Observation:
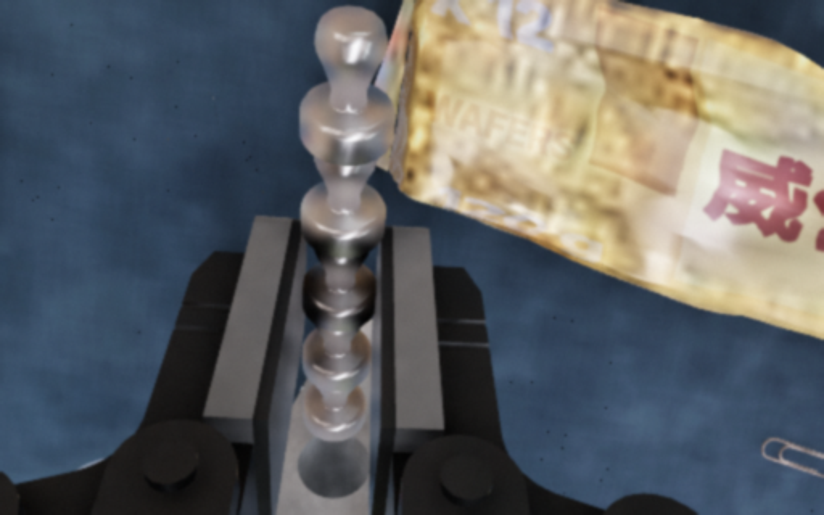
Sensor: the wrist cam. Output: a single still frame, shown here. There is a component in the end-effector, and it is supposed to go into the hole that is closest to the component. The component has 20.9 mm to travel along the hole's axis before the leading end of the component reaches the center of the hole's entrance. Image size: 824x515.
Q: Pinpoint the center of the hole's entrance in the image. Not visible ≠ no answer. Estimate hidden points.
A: (334, 464)

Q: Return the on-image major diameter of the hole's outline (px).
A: 73

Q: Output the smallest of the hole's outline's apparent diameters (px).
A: 66

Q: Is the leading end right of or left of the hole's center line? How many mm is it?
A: 0.2 mm left

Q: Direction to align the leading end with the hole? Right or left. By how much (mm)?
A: 0.2 mm right

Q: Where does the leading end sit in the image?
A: (334, 415)

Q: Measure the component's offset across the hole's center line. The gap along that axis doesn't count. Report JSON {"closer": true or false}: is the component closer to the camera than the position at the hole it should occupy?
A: {"closer": true}

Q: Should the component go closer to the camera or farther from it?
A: Farther

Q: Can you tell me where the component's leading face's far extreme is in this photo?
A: (334, 388)

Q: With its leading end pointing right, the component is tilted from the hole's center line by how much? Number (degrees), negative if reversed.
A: -1

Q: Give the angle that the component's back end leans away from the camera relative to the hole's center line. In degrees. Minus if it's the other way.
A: 0

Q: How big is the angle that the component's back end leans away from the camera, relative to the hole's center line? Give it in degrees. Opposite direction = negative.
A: 0

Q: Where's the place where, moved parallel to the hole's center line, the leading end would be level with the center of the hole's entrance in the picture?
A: (332, 471)

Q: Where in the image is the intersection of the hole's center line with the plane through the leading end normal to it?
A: (335, 407)

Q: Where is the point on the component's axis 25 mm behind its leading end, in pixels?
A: (338, 330)
